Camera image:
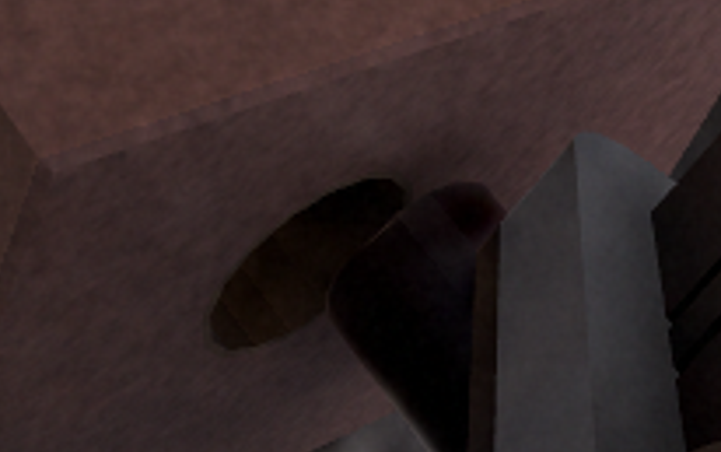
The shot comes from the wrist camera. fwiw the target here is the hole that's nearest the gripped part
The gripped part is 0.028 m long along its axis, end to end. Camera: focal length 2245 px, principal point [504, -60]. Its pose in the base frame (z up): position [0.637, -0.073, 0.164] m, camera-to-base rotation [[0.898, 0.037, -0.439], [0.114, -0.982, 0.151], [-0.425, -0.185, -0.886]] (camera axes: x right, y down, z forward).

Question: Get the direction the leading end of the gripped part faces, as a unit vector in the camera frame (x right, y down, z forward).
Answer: [-0.59, -0.69, 0.42]
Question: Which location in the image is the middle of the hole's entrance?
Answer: [309, 265]
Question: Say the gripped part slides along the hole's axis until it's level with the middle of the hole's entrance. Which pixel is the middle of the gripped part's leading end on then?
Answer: [399, 239]
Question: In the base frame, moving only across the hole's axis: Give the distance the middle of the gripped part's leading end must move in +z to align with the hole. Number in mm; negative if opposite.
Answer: 5.8
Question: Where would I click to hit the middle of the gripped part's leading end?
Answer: [406, 248]
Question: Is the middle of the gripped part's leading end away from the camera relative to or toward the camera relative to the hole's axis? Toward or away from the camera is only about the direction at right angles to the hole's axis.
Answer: away
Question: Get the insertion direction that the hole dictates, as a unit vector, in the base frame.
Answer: [-0.75, 0.66, 0.00]
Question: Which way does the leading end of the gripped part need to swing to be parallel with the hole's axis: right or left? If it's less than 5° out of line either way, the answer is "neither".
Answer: neither
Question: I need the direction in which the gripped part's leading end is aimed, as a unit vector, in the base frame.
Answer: [-0.74, 0.67, 0.01]
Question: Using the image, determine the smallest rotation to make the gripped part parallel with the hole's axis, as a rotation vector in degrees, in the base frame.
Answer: [0, 0, 1]
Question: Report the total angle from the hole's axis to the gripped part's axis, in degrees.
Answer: 1°
